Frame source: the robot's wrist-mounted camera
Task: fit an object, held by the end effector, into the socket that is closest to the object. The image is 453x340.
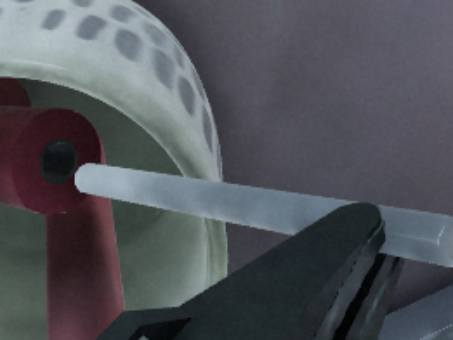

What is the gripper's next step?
Shift the object 3 mm up in the image and 3 mm toward the camera. Then guide it straight in.
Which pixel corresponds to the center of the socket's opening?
[58, 161]
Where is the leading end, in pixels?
[85, 177]
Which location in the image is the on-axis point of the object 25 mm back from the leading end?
[152, 189]
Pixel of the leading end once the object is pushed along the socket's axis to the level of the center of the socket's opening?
[65, 174]
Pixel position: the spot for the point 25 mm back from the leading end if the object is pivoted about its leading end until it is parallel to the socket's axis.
[154, 189]
